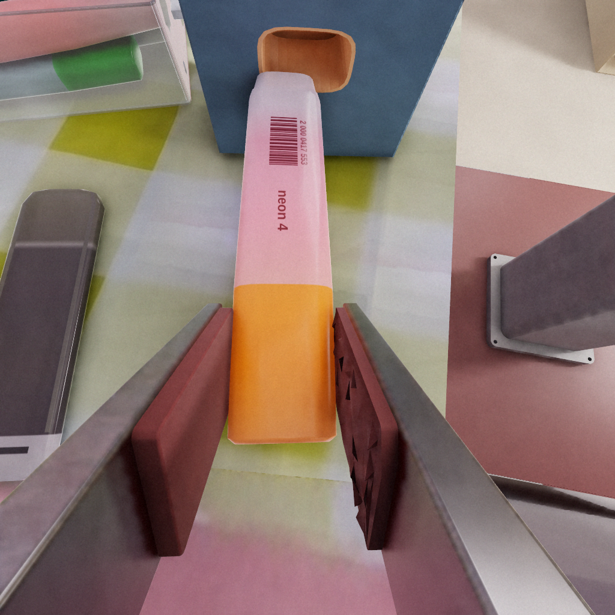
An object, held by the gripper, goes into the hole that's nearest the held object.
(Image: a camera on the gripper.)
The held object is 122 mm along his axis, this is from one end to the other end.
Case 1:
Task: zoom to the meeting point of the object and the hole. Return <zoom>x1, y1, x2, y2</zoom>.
<zoom>140, 0, 510, 370</zoom>
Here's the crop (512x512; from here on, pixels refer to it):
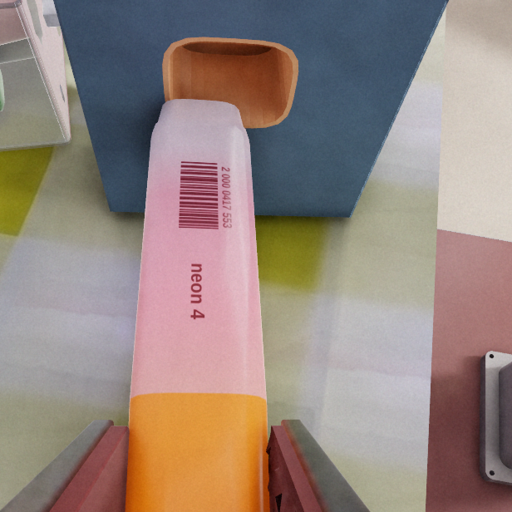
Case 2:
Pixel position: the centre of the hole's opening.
[230, 87]
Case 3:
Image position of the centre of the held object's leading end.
[201, 120]
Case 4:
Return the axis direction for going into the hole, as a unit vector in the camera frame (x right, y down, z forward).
[-0.04, -0.96, 0.28]
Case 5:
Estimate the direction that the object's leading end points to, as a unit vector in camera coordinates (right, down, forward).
[-0.02, -0.93, 0.37]
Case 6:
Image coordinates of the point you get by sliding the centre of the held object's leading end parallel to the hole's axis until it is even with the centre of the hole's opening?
[200, 116]
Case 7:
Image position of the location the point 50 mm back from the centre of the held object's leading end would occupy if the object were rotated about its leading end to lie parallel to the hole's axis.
[204, 277]
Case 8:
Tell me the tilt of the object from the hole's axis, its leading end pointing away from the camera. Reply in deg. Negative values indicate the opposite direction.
5
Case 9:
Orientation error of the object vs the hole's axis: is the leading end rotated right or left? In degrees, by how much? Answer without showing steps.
Right, 1°
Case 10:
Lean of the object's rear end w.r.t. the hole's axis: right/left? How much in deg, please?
Left, 1°
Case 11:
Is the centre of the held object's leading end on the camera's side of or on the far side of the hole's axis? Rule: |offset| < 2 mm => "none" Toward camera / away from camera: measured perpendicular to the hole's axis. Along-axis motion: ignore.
Far side
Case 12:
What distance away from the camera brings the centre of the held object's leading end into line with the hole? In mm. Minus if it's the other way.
-7
